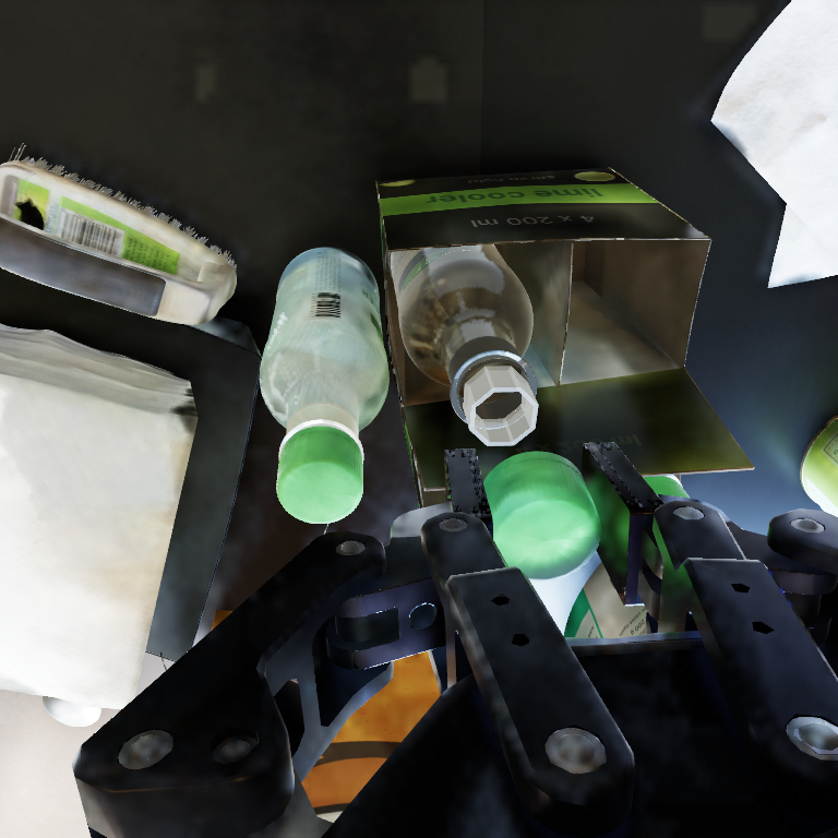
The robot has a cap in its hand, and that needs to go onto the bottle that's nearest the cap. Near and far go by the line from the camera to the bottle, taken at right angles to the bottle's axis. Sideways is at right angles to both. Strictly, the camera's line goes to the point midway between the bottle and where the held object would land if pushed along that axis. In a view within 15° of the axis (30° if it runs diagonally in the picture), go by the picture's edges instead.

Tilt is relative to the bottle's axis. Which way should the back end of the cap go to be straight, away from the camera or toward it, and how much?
Away from the camera, 4 degrees.

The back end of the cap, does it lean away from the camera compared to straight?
No

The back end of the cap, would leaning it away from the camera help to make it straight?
Yes

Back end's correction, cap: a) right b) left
a
